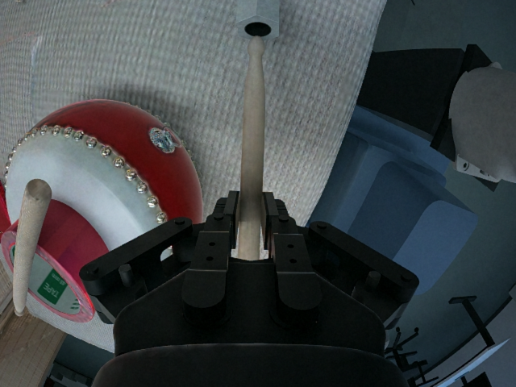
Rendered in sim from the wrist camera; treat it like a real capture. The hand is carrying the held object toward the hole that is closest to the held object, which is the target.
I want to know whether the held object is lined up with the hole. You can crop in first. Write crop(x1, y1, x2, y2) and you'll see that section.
crop(190, 0, 290, 100)
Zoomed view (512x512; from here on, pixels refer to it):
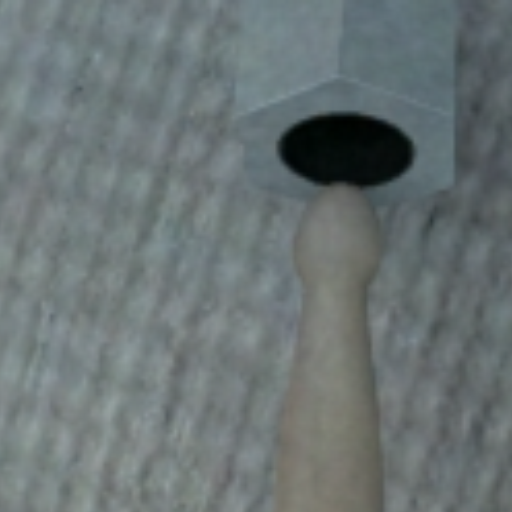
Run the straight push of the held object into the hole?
No. Move the held object 3.3 mm towards the camera. Then slide it straight in.
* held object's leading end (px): (342, 189)
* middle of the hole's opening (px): (346, 152)
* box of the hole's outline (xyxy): [282, 115, 410, 186]
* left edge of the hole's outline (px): (282, 149)
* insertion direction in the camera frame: [0.05, -1.00, -0.02]
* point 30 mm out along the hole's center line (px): (336, 311)
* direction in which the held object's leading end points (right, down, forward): [0.03, -1.00, -0.05]
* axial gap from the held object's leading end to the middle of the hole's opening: 5.2 mm
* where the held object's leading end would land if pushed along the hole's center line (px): (343, 164)
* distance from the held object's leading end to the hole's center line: 3.3 mm
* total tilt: 1.5°
